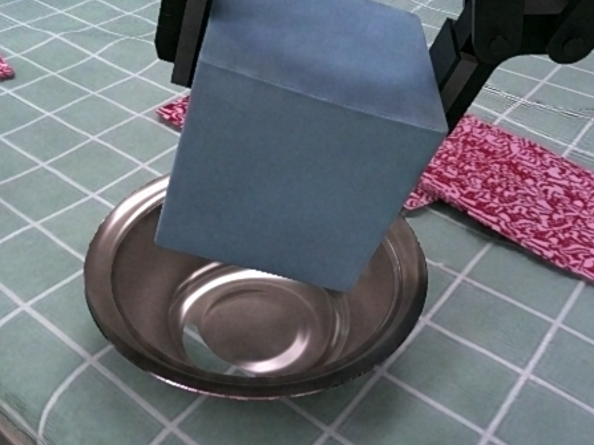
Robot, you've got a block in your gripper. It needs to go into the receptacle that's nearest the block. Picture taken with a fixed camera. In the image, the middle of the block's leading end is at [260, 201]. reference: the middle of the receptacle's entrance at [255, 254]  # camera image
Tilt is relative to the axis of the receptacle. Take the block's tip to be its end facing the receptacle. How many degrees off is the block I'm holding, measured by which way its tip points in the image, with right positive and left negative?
-16°
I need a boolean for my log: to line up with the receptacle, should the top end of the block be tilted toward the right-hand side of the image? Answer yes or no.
no
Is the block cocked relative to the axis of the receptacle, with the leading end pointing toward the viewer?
No
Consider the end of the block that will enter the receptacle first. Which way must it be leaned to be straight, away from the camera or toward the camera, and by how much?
Toward the camera, 4°
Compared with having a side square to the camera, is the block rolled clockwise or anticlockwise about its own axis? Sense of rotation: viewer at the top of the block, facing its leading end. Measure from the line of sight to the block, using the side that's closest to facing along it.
Anticlockwise
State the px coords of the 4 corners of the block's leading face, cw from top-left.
[184, 122], [345, 167], [350, 295], [150, 245]
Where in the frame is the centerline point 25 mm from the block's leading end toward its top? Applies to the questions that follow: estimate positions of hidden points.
[281, 148]
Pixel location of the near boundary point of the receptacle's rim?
[252, 394]
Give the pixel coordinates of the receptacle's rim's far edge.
[256, 160]
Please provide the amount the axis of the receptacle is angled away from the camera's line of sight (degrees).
47
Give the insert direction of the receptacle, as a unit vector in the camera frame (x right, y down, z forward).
[-0.01, 0.74, 0.67]
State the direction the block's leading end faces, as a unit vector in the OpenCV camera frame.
[-0.28, 0.66, 0.69]
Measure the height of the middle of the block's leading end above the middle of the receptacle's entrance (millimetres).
26.1
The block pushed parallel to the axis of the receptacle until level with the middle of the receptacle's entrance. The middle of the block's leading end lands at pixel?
[259, 253]
